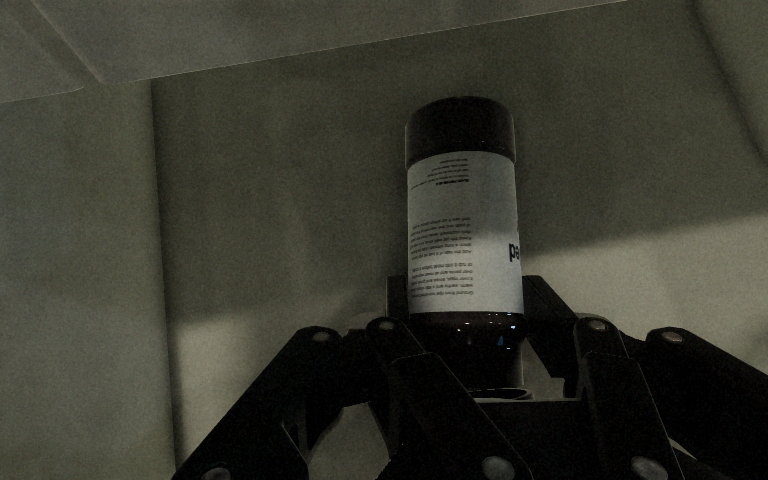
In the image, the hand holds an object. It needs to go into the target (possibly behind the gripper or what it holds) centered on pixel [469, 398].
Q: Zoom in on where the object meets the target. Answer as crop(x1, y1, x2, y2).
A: crop(200, 0, 630, 430)
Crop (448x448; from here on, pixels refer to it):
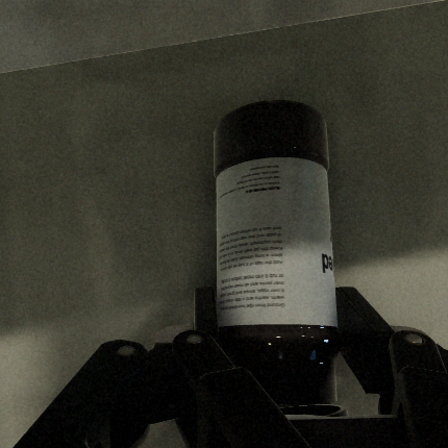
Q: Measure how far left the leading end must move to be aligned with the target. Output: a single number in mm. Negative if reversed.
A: 0.4
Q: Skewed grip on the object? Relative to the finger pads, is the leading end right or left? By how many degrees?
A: 0°
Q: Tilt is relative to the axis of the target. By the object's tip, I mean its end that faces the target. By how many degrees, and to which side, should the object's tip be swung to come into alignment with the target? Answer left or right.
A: 8 degrees, right
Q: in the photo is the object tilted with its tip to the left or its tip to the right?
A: left
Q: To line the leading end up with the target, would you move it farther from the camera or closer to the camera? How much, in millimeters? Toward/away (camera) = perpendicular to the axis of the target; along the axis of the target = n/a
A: Hard to tell from this view: probably between 13.0 mm closer and 0.0 mm. I'd look again from closer, or from another side.
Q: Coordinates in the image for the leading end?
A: (278, 398)
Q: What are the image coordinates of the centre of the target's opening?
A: (280, 414)
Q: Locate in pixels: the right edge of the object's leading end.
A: (336, 399)
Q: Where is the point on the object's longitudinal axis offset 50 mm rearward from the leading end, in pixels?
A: (273, 259)
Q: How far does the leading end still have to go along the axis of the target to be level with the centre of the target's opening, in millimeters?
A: 5.2 mm
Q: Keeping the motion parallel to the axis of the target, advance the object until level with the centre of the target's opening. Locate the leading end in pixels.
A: (281, 414)
